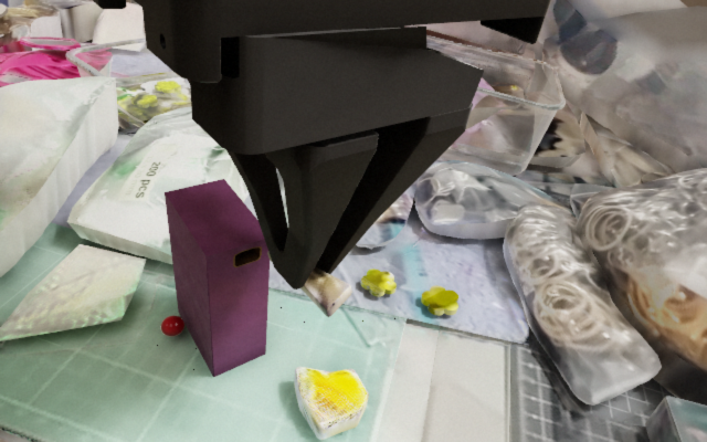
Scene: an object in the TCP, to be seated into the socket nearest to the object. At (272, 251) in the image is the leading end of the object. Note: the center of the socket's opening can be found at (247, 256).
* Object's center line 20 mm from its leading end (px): (302, 273)
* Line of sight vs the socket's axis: 48°
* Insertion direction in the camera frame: [-0.57, -0.56, 0.60]
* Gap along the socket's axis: 5 mm
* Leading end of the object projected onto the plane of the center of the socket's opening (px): (267, 244)
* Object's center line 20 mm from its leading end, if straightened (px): (298, 284)
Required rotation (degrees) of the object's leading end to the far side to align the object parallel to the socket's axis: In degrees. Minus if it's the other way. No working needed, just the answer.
-9
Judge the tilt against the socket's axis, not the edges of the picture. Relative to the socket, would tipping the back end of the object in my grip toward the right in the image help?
No
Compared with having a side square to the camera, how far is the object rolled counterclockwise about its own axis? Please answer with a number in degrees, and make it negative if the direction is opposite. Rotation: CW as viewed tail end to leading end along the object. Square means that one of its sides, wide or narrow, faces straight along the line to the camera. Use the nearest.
-27
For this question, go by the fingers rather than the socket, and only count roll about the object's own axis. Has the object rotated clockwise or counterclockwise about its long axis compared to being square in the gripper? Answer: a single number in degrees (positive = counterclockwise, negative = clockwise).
14
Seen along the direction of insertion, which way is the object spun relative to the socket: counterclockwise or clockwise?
It's spun counterclockwise.
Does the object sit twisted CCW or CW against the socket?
It sits twisted 13° CCW.
